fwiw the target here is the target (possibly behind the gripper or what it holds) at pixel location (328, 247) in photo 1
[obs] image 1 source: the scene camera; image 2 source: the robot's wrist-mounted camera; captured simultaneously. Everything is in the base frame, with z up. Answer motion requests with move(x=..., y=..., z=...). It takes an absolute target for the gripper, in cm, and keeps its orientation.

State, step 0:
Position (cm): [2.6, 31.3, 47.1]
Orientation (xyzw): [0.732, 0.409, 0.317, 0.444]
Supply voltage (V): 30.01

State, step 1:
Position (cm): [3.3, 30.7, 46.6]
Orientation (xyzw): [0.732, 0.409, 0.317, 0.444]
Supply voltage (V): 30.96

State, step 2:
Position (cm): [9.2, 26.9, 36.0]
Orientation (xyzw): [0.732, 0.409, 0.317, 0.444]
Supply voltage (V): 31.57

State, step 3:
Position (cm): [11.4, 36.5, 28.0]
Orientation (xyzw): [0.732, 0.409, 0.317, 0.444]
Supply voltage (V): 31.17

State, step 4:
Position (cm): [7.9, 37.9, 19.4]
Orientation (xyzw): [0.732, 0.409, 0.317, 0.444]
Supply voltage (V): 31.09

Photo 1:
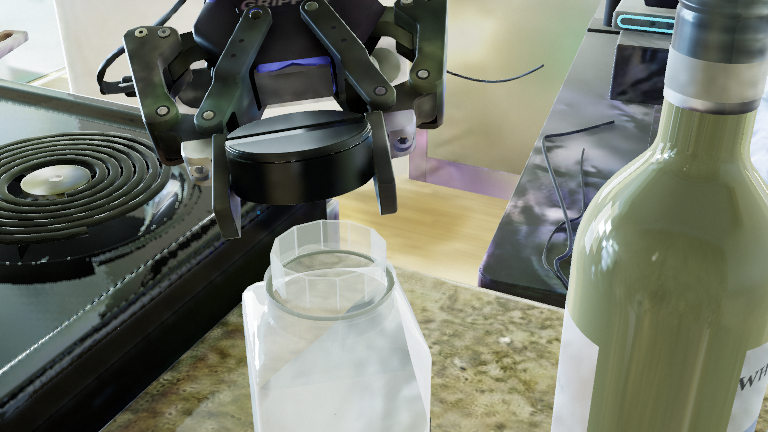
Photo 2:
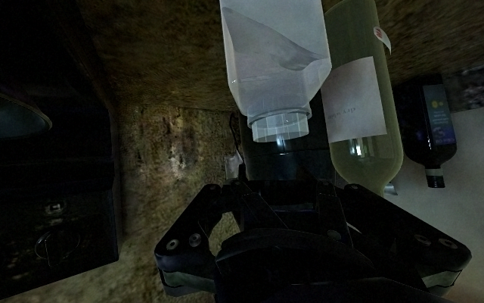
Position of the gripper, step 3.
[11.4, 36.5, 28.0]

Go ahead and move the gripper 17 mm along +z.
move(x=7.9, y=37.9, z=21.1)
